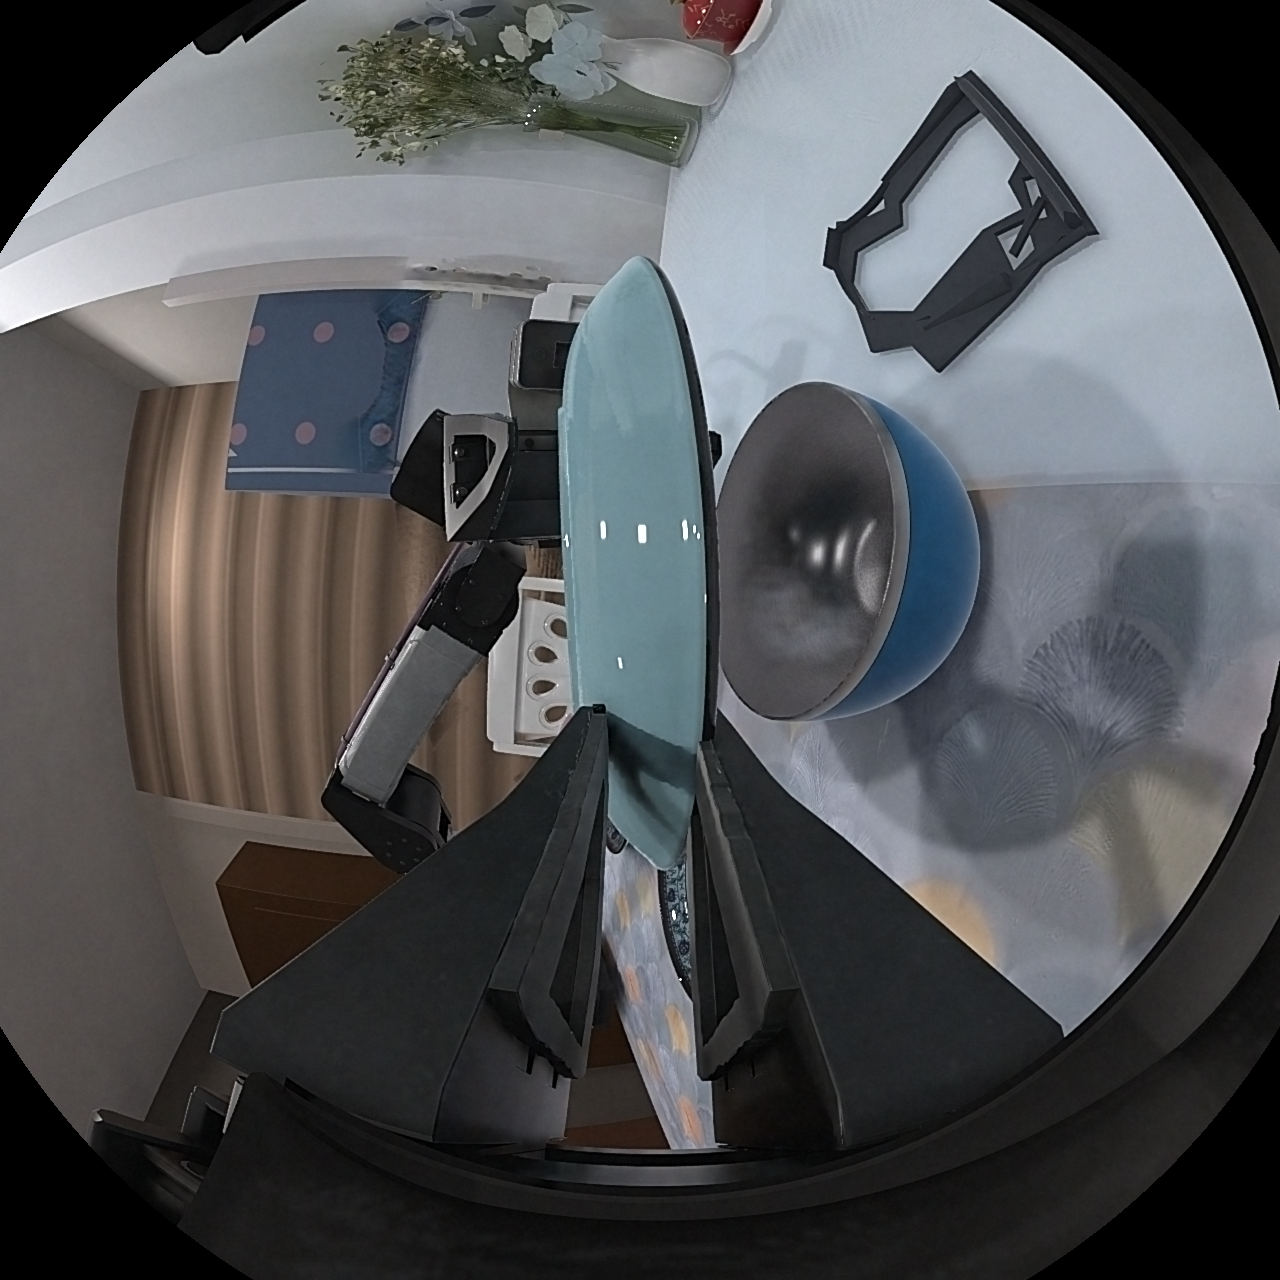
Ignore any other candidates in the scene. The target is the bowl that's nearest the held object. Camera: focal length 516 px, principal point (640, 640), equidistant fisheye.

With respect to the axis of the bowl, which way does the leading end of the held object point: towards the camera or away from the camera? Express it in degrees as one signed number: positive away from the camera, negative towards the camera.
-6
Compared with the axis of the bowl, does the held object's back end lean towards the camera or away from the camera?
away
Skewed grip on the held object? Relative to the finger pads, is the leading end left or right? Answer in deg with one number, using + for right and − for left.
+80
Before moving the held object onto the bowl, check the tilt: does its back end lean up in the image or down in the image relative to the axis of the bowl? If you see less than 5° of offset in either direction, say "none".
down
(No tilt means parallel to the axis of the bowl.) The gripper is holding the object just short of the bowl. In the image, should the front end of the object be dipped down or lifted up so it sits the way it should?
down
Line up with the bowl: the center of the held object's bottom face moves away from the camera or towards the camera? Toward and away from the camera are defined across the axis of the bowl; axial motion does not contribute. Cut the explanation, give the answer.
away
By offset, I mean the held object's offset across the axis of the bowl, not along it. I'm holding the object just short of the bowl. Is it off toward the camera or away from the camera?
It's off toward the camera.
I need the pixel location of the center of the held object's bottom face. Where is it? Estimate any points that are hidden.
(632, 564)
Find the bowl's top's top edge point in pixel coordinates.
(793, 384)
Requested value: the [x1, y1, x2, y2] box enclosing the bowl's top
[707, 380, 896, 721]
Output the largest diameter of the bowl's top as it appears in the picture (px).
342
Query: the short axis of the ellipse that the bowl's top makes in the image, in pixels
183
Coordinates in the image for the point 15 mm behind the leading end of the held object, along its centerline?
(584, 566)
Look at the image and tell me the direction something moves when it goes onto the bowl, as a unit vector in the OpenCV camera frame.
[0.96, 0.06, 0.28]
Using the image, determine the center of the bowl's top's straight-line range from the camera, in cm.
18.6 cm
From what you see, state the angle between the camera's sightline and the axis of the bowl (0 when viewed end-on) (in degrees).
60
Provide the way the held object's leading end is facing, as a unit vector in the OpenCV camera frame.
[0.99, -0.07, 0.15]
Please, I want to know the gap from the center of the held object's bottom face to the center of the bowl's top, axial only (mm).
53.3
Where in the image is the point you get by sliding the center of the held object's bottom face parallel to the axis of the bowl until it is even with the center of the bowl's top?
(780, 581)
